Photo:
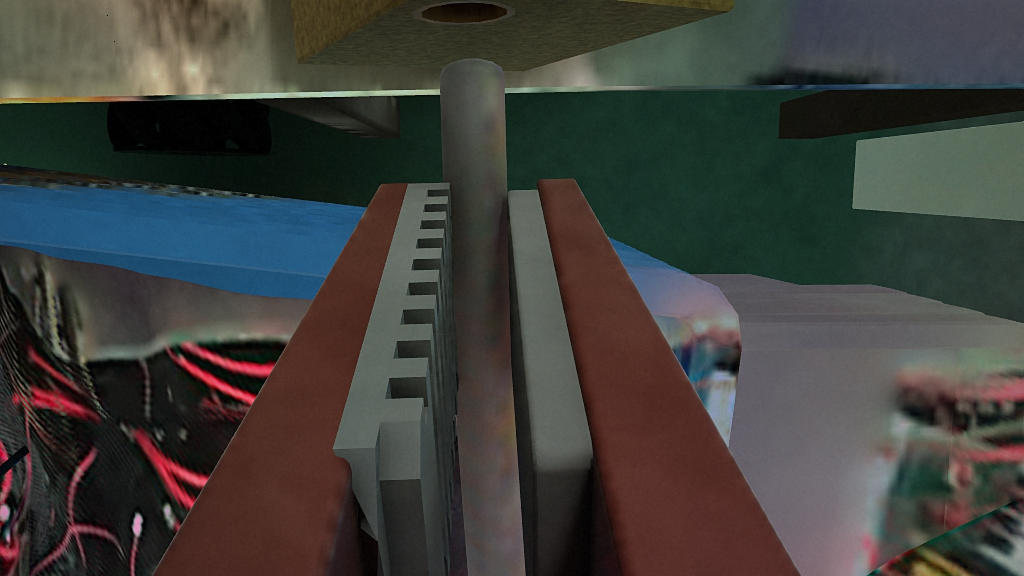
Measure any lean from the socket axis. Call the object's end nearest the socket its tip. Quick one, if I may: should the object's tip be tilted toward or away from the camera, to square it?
Away

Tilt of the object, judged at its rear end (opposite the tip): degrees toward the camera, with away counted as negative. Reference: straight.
-5°

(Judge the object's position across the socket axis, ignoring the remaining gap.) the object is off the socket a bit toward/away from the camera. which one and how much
toward, 4 mm
